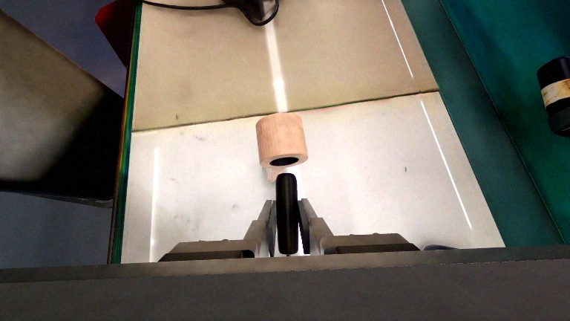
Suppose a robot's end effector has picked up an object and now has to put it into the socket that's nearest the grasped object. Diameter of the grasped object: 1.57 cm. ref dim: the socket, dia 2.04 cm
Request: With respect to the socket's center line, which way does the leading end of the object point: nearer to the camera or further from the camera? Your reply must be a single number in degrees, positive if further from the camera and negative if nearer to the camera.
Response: -0.7
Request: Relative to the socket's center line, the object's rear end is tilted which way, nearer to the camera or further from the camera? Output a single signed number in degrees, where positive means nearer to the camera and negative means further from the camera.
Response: -0.7
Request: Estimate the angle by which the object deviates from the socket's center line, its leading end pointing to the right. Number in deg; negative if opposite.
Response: 6.4
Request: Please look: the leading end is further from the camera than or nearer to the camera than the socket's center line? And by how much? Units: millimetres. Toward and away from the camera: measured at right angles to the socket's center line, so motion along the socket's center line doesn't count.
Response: Hard to tell from this view: somewhere between 3 mm nearer and 9 mm further. A closer look or another angle would help.
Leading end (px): (286, 174)
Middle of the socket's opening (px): (284, 161)
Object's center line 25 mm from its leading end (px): (287, 209)
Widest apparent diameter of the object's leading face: 18 px
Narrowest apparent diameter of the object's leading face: 4 px
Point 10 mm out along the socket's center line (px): (286, 174)
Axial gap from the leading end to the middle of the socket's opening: 9 mm
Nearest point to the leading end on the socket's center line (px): (286, 174)
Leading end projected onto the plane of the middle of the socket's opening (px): (284, 161)
